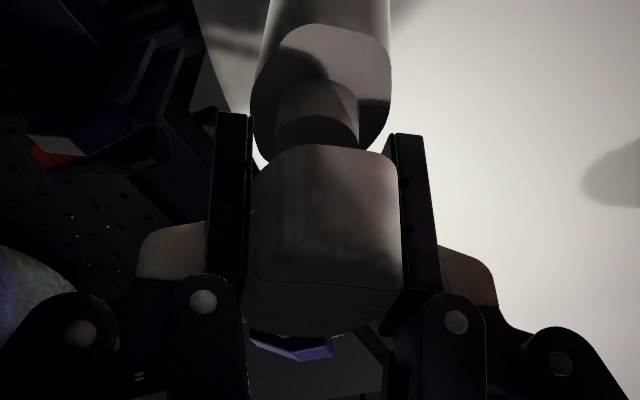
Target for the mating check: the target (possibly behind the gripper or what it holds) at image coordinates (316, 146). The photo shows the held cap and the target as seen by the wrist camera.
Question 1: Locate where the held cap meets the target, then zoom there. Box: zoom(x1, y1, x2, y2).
zoom(150, 50, 460, 360)
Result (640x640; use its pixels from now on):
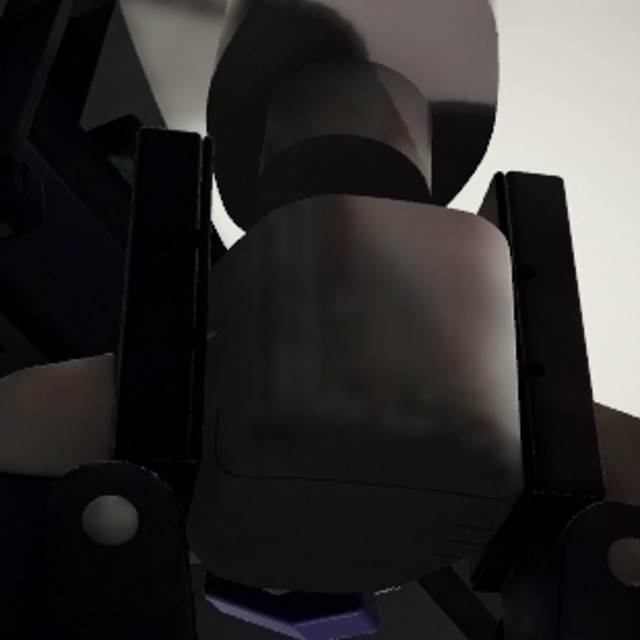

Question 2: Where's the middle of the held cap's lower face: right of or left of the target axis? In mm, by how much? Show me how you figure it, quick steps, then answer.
Leading end at (345, 320), target at (343, 198)
Gap along the axis ≈ 14.1 mm
Pushed straight on, it lands at (352, 216)
Its miss has a component of 10.2 px right
Scale that way ≈ 9.54 px/mm
Offset = 10.2 / 9.54 = 1.1 mm
So: 1.1 mm right

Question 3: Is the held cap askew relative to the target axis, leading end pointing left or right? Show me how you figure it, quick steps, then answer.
Leading end at (345, 320)
20 mm back along its center line: (345, 511)
If it were straight, that would be at (334, 493)
The difference has a component of 12.3 px right
At about 10.96 px/mm, that's 12.3 / 10.96 = 1.1 mm
Its rear end leans asin(1.1 / 20) = 3° that way, so its leading end points left
So: left

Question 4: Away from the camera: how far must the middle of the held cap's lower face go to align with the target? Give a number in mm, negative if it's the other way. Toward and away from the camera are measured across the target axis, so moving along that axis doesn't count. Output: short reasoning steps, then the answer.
Leading end at (345, 320), target at (343, 198)
Gap along the axis ≈ 14.1 mm
Pushed straight on, it lands at (352, 216)
Its miss has a component of 17.8 px away from the camera
Scale that way ≈ 6.57 px/mm
Offset = 17.8 / 6.57 = 2.7 mm
So: -2.7

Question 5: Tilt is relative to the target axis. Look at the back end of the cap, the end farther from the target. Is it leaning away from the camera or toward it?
Away

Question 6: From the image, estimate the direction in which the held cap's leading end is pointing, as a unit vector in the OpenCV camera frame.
[0.00, -0.88, 0.48]

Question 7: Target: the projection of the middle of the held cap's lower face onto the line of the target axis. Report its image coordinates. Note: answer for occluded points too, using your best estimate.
(336, 302)
